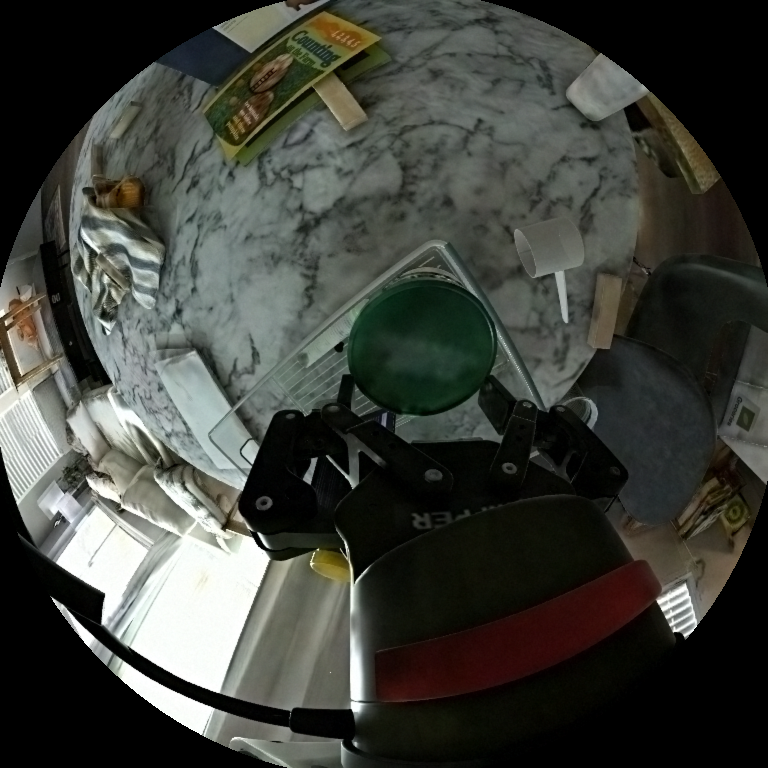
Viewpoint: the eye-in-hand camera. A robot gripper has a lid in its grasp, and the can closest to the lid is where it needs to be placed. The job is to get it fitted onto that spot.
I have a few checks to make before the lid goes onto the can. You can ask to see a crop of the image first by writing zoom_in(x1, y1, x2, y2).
zoom_in(320, 230, 560, 470)
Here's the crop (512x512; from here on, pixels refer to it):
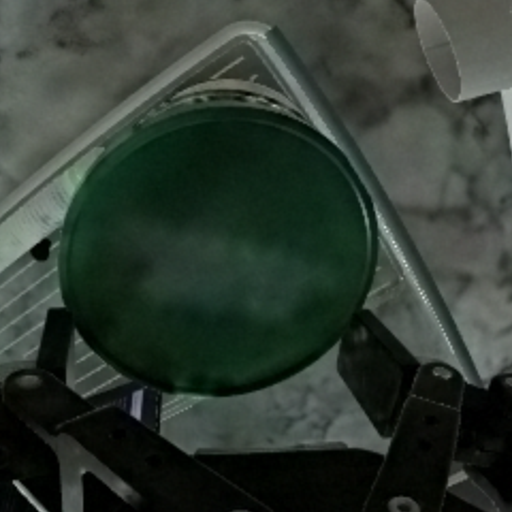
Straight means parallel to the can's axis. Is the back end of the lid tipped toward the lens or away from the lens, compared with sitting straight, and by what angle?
Away from the lens, 5°
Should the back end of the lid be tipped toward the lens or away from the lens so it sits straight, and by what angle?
Toward the lens, 5°
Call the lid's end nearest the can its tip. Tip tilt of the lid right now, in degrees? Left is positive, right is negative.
+13°
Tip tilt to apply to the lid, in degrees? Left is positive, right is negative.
-13°
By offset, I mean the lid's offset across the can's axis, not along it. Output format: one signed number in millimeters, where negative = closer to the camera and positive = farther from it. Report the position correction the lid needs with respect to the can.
1.7
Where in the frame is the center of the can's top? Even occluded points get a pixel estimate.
(225, 215)
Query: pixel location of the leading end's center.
(221, 261)
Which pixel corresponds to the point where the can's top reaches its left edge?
(100, 202)
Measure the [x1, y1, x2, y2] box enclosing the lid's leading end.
[58, 102, 371, 385]
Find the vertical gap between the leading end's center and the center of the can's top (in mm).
45.4
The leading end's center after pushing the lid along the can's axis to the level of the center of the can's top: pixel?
(226, 210)
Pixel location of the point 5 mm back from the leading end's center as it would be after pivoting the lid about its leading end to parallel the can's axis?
(220, 268)
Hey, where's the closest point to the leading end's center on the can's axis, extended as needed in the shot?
(219, 266)
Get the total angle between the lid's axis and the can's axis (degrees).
14
